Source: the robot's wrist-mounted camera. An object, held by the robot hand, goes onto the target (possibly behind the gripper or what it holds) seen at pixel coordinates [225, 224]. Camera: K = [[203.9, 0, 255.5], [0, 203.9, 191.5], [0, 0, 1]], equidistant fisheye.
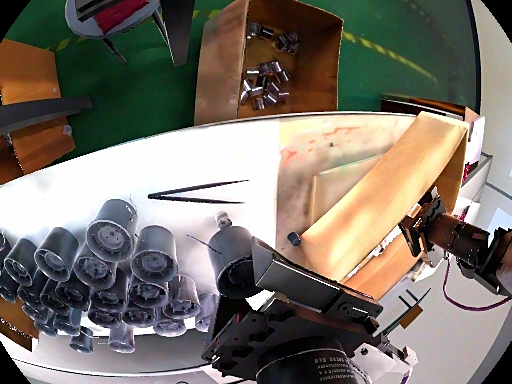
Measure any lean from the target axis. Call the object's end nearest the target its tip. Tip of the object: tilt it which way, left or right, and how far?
3° to the right
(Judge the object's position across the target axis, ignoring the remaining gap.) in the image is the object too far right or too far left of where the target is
too far left
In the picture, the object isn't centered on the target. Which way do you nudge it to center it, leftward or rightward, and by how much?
Rightward, 2.3 mm
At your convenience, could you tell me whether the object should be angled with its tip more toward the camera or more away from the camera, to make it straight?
Toward
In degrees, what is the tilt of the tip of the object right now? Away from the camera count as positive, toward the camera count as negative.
+3°
